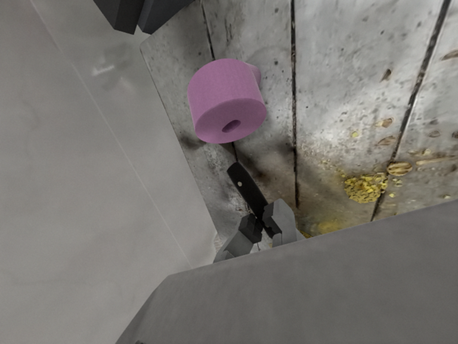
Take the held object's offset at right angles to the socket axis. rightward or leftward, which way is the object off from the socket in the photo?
leftward
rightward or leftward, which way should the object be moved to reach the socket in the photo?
rightward
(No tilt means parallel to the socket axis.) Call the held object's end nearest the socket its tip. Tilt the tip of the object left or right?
Right
